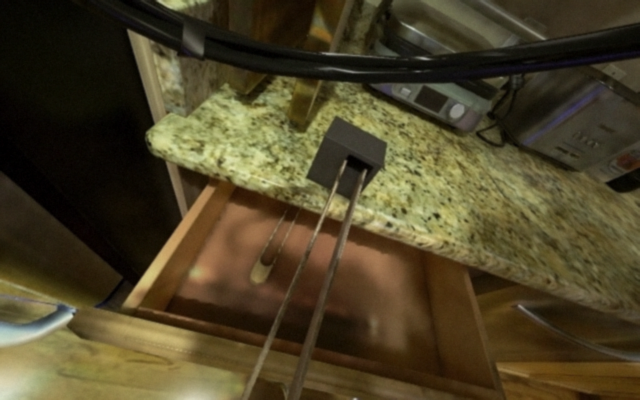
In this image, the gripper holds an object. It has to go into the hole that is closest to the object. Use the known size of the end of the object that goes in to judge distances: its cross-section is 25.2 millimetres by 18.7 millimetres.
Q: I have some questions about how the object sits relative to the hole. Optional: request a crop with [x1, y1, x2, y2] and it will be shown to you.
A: [270, 120, 390, 240]
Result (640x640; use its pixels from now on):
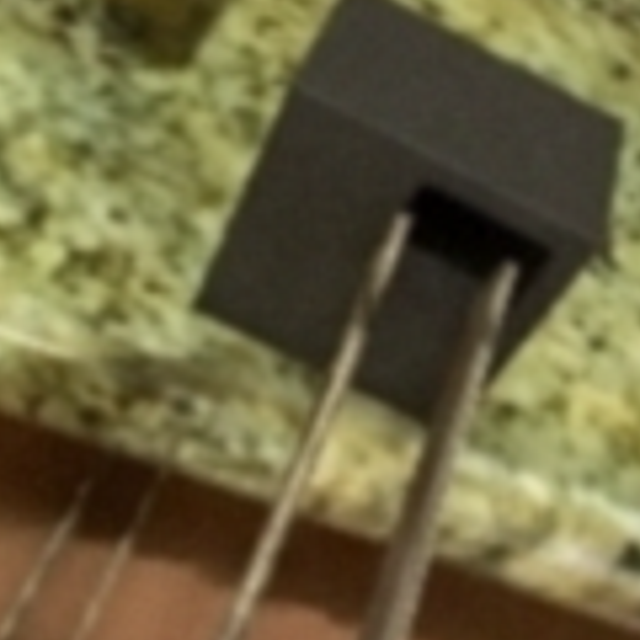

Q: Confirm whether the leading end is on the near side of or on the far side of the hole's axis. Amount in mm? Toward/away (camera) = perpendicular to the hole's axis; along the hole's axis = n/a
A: Far side, 2.3 mm

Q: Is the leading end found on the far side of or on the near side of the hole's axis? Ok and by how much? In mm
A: Far side, 2.3 mm

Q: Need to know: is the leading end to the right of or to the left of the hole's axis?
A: Left
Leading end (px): [441, 268]
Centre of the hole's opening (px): [461, 256]
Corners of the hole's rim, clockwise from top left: [421, 181], [555, 251], [498, 326], [373, 262]
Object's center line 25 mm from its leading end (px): [411, 350]
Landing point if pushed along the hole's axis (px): [443, 261]
